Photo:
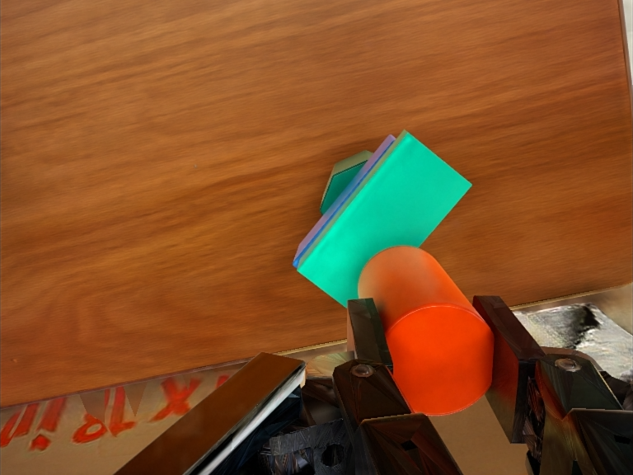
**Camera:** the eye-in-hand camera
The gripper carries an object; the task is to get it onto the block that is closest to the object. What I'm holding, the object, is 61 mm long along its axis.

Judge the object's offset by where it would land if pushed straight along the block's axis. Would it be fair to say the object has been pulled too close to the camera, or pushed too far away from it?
pushed
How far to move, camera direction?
20.0 mm toward the camera.
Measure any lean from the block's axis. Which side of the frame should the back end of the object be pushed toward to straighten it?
Left
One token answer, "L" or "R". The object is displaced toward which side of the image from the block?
R
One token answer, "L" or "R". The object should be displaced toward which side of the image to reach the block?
L
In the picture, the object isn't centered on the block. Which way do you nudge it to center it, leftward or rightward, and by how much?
Leftward, 1.2 mm
